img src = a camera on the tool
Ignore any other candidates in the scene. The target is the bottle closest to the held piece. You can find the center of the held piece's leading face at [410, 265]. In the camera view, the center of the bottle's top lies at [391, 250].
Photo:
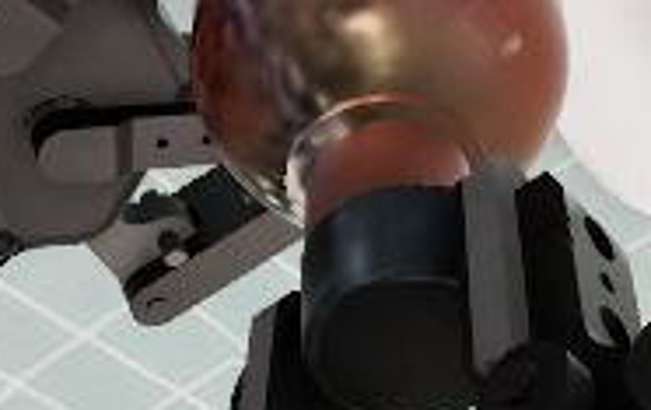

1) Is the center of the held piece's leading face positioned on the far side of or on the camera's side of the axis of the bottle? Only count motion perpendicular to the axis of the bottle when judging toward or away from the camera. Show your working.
Leading end at [410, 265], bottle at [391, 250]
Gap along the axis ≈ 6.5 mm
Pushed straight on, it lands at [408, 234]
Its miss has a component of 15.2 px towards the camera
Scale that way ≈ 5.09 px/mm
Offset = 15.2 / 5.09 = 3.0 mm
Answer: Camera's side

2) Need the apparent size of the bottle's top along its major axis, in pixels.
173

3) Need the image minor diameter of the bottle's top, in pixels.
125

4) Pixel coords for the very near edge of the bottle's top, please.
[387, 183]

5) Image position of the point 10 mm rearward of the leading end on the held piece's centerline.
[415, 318]

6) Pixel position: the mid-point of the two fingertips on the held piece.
[419, 305]

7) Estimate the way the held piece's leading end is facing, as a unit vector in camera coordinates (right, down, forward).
[-0.07, -0.74, 0.67]

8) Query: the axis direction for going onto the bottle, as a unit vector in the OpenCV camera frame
[-0.06, -0.74, 0.67]

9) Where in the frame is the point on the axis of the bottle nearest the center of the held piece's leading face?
[393, 282]

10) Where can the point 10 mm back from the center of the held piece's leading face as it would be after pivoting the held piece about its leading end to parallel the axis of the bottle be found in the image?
[414, 318]

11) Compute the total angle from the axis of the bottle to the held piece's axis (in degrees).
0
